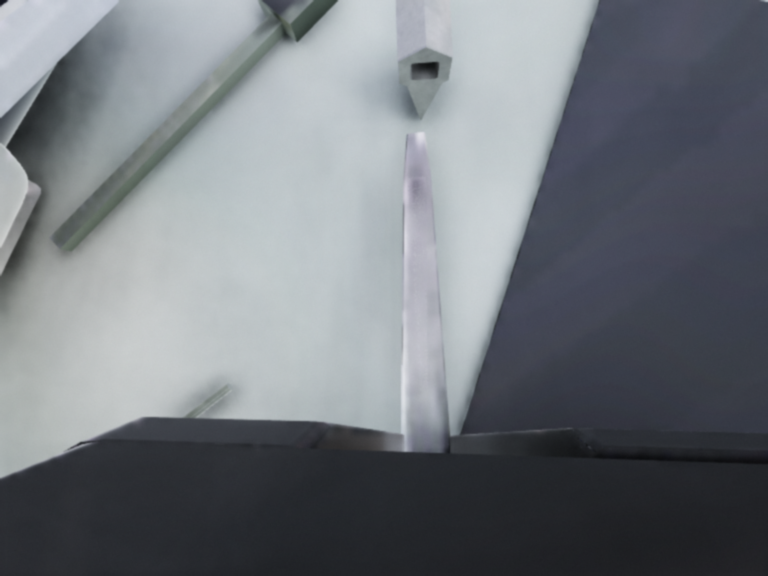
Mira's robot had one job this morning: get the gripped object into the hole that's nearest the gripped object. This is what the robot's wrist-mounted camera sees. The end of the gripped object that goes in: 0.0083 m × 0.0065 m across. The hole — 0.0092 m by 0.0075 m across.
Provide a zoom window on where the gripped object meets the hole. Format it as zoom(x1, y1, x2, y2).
zoom(280, 0, 510, 230)
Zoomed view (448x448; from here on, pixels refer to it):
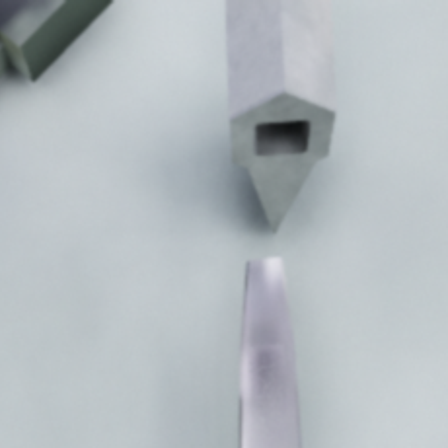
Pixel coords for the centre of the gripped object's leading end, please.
x=264, y=267
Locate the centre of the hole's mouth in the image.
x=281, y=138
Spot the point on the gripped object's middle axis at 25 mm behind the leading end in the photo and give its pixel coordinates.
x=269, y=408
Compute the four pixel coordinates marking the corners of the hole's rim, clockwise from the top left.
x=254, y=123, x=310, y=119, x=306, y=152, x=253, y=156
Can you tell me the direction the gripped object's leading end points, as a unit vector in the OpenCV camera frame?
[-0.01, -0.98, 0.21]
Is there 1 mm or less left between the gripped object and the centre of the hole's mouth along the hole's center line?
No
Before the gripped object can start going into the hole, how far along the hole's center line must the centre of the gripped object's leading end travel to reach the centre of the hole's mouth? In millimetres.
22.8 mm
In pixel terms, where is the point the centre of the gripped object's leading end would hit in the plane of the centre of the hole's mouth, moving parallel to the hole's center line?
x=259, y=141
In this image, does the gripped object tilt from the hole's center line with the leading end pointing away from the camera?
Yes
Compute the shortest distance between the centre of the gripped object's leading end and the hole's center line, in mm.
3.6 mm
